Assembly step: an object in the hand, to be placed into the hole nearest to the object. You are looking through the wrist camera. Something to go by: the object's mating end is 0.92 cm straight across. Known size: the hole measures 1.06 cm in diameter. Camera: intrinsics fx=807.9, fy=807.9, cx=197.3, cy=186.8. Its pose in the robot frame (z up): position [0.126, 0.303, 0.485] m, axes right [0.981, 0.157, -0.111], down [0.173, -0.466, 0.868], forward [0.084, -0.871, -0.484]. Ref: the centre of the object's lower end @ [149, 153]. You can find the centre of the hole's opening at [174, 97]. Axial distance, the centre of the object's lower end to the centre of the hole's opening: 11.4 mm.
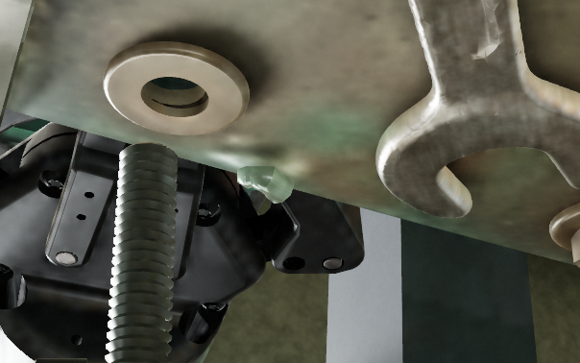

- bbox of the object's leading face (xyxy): [120, 138, 178, 167]
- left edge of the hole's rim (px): [140, 91]
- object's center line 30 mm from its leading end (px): [139, 342]
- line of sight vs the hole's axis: 55 deg
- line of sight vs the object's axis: 60 deg
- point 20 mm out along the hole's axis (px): [158, 205]
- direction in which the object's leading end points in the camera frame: [0.02, -0.89, 0.46]
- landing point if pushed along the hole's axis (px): [159, 93]

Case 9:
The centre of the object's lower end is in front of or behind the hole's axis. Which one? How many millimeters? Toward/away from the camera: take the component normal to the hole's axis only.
in front, 0.2 mm

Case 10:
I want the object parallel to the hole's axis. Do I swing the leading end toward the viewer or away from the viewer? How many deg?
away, 1 deg

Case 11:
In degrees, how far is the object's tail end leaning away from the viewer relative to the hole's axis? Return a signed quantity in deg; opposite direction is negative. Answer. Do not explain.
1

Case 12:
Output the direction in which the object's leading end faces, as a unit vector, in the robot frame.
[-0.10, 0.01, -1.00]

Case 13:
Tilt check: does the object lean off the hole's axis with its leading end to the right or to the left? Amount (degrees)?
left, 6 deg

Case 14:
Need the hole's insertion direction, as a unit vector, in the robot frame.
[0.00, 0.00, -1.00]

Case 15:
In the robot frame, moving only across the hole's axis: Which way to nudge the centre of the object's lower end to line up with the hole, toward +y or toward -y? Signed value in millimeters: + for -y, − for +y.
0.1
